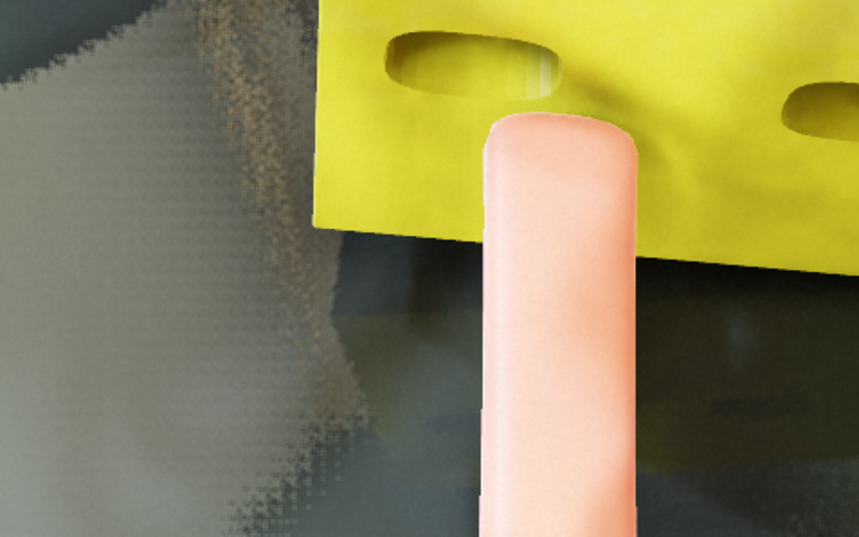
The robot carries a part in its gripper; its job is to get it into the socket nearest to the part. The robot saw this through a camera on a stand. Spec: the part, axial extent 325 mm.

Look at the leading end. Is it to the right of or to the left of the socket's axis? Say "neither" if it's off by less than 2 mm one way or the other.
Right
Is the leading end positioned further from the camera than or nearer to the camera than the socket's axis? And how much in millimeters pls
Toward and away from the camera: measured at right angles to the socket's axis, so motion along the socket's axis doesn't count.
Further, 4.6 mm
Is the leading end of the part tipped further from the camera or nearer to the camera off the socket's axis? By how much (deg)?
Further, 3.3°
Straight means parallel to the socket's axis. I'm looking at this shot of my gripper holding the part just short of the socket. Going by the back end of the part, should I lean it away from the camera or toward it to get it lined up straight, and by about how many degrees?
Away from the camera, 3.3°
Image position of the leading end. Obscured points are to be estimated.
(562,124)
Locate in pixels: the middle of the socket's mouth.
(474,66)
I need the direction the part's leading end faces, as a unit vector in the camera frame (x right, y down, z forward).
[-0.07, -0.73, 0.68]
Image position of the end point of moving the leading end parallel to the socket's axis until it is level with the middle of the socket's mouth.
(562,93)
